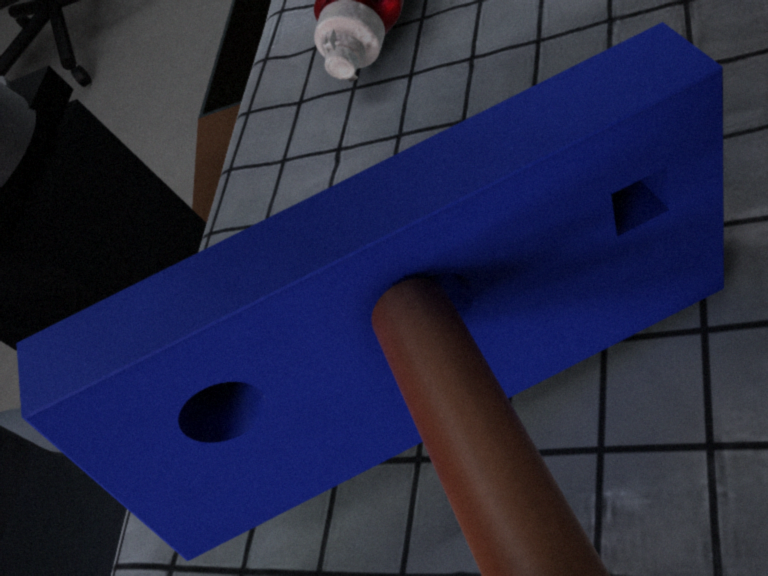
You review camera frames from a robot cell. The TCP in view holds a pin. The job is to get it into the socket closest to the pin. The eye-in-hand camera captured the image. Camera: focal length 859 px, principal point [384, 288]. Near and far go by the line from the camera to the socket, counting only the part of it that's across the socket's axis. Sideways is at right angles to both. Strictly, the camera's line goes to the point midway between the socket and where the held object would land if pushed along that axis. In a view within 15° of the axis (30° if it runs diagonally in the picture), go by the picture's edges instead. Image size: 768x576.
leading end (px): [409, 310]
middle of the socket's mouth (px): [433, 306]
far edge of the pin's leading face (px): [424, 335]
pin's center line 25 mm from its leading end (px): [435, 361]
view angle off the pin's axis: 42°
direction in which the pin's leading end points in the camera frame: [-0.28, -0.58, 0.77]
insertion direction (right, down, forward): [-0.34, -0.64, 0.69]
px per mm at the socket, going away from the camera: 2.0
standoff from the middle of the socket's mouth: 3 mm
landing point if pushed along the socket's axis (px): [406, 304]
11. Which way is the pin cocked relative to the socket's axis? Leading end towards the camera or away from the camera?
away
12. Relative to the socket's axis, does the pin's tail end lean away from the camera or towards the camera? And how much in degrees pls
7° towards
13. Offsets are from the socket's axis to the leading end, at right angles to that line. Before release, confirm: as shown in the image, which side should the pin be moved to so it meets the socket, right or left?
Right
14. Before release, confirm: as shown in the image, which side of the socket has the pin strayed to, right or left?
Left
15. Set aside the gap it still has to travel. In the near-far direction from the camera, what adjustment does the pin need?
Move it farther from the camera.
